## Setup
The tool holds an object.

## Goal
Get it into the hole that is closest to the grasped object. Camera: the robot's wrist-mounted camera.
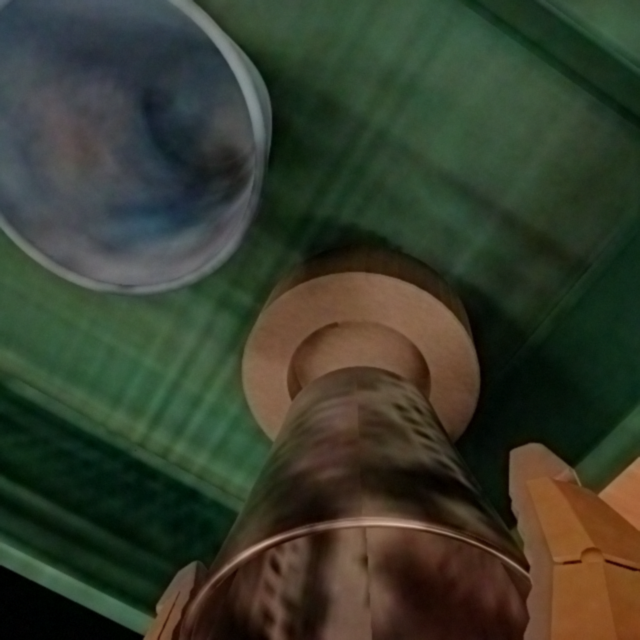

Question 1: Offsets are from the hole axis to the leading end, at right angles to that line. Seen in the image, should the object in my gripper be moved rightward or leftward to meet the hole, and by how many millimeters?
Leftward, 2.4 mm
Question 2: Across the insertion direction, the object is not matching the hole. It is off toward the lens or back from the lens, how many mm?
Toward the lens, 13.2 mm.
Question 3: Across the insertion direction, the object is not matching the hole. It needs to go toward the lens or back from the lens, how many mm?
Back from the lens, 13.2 mm.
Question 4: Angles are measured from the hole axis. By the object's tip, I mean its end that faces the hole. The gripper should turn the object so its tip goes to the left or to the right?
So the tip goes to the right.
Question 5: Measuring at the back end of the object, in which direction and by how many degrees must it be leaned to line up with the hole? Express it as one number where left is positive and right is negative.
+5°
